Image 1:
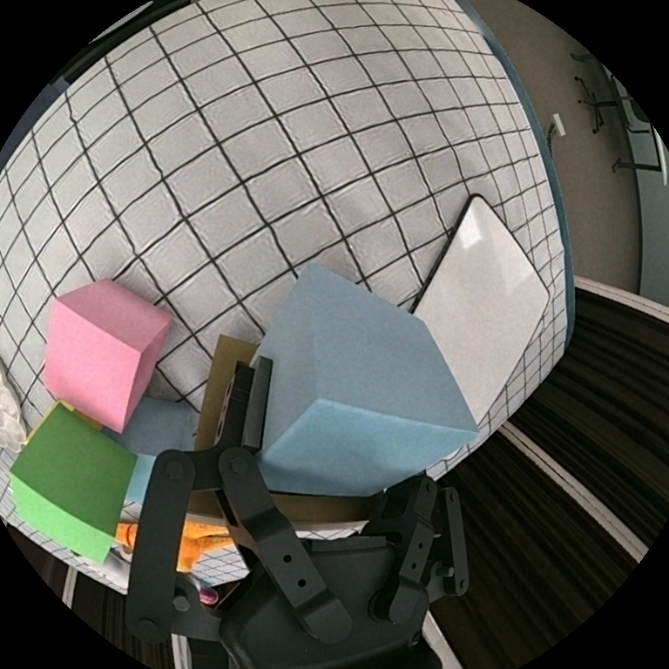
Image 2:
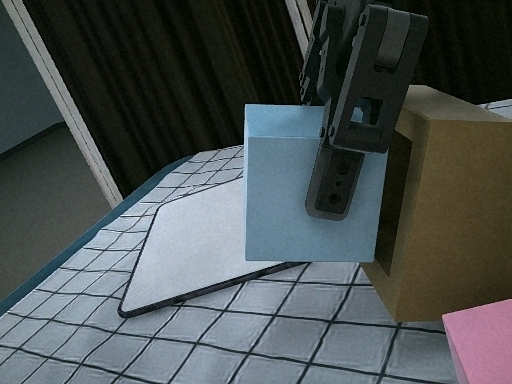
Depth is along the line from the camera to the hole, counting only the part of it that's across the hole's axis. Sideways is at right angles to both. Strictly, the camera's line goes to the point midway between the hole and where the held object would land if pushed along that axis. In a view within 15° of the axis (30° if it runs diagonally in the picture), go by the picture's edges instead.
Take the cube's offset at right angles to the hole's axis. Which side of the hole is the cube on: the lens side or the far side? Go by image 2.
the far side
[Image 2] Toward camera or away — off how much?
1 mm away from the camera.
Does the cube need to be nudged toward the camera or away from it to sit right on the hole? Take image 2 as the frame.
Toward it
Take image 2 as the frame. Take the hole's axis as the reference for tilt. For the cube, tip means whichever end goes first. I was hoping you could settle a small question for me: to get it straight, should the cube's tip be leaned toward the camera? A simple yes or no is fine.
No
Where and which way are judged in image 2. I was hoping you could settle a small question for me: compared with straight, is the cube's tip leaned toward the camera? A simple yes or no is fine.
Yes
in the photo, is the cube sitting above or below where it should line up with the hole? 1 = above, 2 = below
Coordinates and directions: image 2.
1
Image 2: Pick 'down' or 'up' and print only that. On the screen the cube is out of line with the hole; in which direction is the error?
up
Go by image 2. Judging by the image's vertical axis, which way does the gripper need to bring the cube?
Down
